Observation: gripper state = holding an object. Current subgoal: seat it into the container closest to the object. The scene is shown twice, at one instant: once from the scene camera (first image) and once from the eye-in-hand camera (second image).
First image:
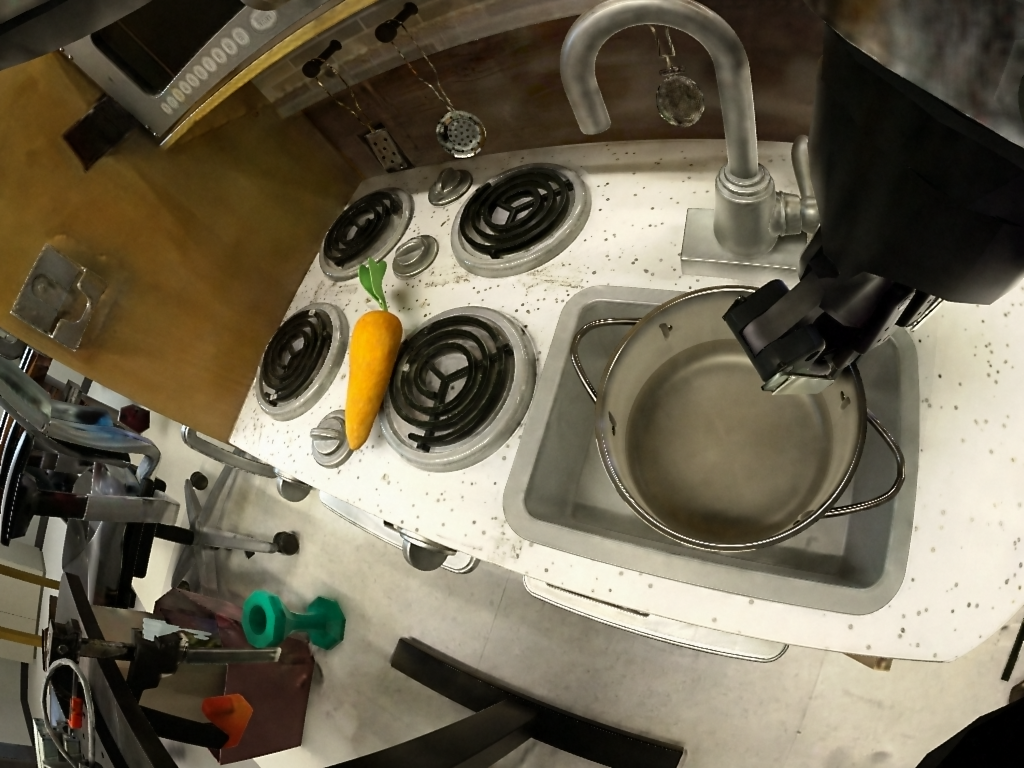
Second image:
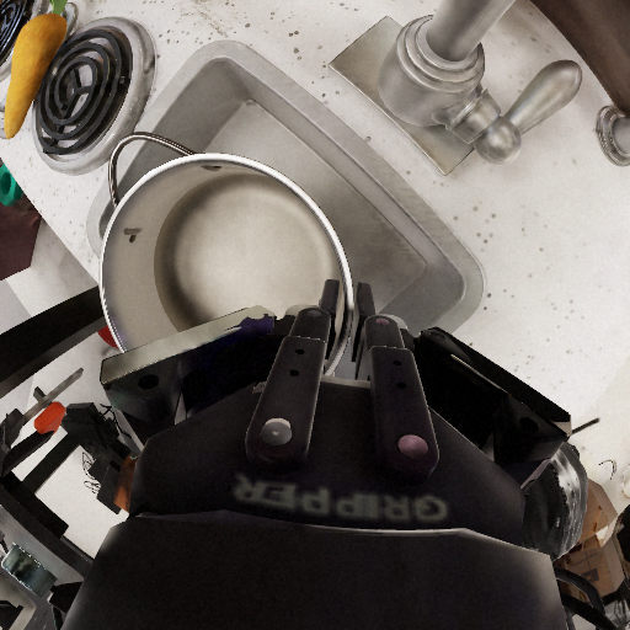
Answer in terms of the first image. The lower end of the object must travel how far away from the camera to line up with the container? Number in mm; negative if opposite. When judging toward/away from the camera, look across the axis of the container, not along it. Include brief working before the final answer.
The first image: leading end at (728, 443), container at (724, 426)
The second image: leading end at (248, 270), container at (258, 249)
Let g be the gap along the axis, d the offset away from the first image's camera, and s the offset to the right in the first image
s ≈ 3.3 mm
In the first image it looks -9.3 mm out along the axis: 0.32 g + 0.95 d - 0.02 s = -9.3
In the second image it looks 12.2 mm out along the axis: 0.32 g - 0.88 d - 0.36 s = 12.2
Solving: g = 7.8 mm, d = -12.4 mm
Final answer: 12.4
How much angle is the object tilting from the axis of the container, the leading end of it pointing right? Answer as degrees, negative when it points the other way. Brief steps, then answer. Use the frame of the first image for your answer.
Leading end at (728, 443)
50 mm back along its center line: (730, 412)
If it were straight, that would be at (731, 412)
The difference has a component of 1.2 px left
At about 2.06 px/mm, that's 1.2 / 2.06 = 0.6 mm
Its rear end leans asin(0.6 / 50) = 1° that way, so its leading end points right
Final answer: 1
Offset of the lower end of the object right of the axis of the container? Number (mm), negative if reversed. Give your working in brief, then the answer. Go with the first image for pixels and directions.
Leading end at (728, 443), container at (724, 426)
Gap along the axis ≈ 7.8 mm
Pushed straight in, it lands at (728, 447)
Its miss has a component of 5.5 px right
Scale that way ≈ 1.64 px/mm
Offset = 5.5 / 1.64 = 3.4 mm
Final answer: 3.4
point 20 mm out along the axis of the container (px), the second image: (248, 255)
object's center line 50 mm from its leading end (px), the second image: (215, 294)
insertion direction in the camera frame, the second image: [0.12, -0.35, 0.93]
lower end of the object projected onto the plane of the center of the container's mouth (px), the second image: (251, 268)
